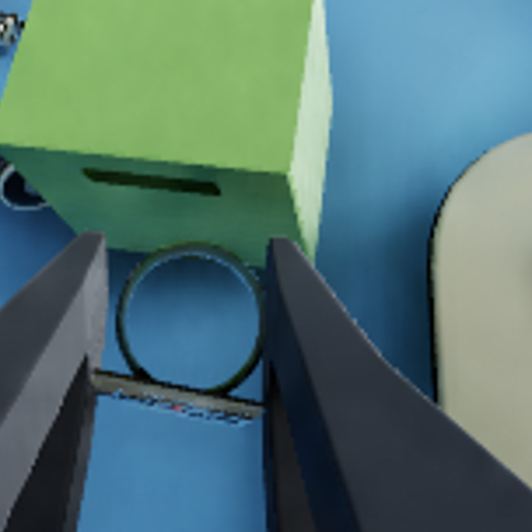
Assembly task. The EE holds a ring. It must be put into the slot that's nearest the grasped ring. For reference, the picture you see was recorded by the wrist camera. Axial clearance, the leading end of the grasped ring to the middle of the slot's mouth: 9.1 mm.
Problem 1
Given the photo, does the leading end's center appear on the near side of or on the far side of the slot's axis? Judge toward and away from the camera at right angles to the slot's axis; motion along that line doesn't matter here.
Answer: Near side
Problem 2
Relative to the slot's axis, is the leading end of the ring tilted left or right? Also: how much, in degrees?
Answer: 0°
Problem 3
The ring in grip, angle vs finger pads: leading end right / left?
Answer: Right
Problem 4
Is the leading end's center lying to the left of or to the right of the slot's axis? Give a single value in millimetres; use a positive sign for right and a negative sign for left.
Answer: 9.3
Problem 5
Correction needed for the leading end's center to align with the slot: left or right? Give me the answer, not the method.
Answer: Left
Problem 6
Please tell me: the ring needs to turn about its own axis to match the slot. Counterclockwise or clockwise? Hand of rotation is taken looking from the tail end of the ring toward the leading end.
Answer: Counterclockwise
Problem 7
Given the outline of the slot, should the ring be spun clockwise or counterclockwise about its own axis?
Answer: Counterclockwise
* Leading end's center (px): (206, 244)
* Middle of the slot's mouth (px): (150, 182)
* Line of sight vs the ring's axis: 75°
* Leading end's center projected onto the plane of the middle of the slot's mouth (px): (217, 180)
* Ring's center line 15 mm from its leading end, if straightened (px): (185, 361)
